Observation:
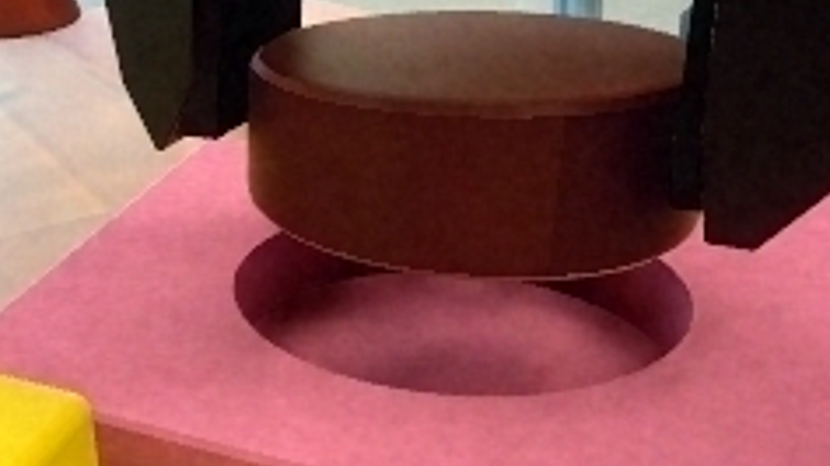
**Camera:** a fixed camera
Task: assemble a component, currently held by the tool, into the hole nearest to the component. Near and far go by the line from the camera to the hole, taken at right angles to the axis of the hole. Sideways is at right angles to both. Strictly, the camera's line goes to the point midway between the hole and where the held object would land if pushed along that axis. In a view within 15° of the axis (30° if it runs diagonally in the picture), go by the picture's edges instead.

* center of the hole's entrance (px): [443, 281]
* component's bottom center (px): [453, 201]
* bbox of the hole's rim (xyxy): [233, 201, 693, 396]
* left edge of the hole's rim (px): [235, 272]
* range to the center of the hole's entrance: 12.2 cm
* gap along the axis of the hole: 8.8 mm
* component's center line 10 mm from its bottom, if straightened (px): [454, 112]
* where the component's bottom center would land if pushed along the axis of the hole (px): [452, 275]
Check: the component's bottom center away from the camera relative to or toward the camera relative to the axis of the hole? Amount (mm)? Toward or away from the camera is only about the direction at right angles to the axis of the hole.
1.5 mm away
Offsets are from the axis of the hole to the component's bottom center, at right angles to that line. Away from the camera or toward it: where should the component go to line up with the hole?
Toward it
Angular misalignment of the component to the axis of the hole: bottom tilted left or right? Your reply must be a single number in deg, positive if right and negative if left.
-4
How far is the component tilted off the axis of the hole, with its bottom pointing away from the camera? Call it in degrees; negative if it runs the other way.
-2
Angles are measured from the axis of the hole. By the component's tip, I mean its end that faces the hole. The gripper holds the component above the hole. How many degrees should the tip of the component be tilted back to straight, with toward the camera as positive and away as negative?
-2°
